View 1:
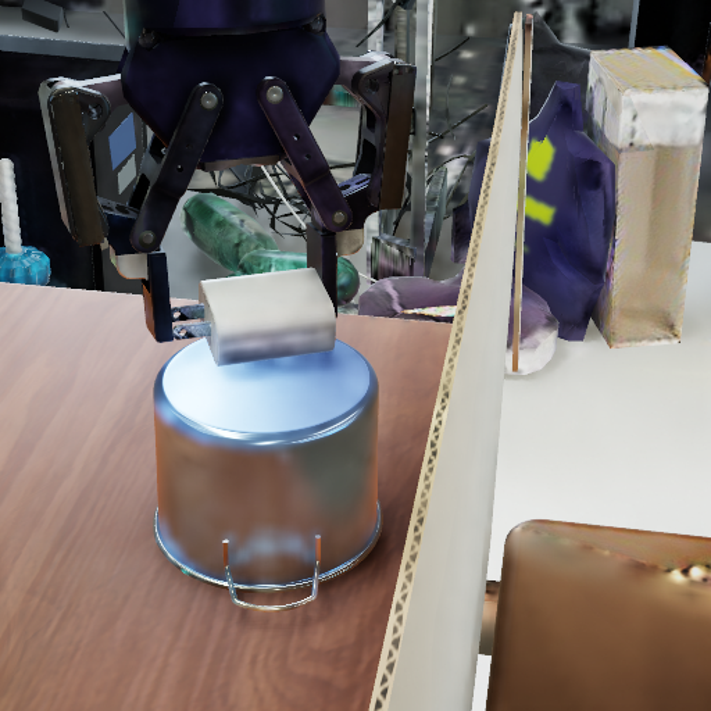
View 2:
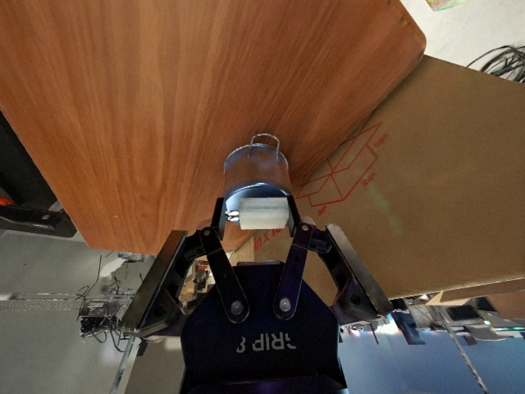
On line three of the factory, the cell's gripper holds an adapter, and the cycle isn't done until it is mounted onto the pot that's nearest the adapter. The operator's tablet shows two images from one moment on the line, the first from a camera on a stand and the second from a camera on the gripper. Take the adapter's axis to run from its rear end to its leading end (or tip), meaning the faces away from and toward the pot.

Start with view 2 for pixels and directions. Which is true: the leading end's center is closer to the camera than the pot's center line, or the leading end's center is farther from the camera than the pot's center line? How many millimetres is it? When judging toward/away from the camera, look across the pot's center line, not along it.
18.7 mm closer
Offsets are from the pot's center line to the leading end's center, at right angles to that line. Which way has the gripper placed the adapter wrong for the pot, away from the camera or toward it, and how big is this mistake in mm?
Toward the camera, 18.7 mm.
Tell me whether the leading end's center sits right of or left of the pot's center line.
right
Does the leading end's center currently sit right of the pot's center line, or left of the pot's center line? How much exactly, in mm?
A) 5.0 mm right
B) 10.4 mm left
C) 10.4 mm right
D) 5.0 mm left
A
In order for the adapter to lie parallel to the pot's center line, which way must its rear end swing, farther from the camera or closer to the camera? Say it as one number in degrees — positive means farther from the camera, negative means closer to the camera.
-6
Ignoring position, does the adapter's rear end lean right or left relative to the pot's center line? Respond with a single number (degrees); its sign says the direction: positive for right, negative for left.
-1
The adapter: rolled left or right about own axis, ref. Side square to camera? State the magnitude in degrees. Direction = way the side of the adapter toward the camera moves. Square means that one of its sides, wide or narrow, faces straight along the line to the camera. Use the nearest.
4° right
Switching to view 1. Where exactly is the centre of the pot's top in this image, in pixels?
[268, 375]
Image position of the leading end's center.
[266, 339]
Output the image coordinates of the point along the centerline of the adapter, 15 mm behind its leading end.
[266, 308]
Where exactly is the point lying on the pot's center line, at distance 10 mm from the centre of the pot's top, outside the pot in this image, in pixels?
[268, 353]
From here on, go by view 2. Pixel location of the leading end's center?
[262, 204]
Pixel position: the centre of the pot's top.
[258, 210]
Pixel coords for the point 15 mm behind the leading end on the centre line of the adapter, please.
[263, 216]
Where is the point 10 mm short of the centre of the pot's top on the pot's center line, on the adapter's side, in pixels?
[258, 217]
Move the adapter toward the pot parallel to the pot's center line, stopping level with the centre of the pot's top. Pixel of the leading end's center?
[262, 200]
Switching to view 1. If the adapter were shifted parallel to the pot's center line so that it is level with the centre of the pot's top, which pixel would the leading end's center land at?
[266, 351]
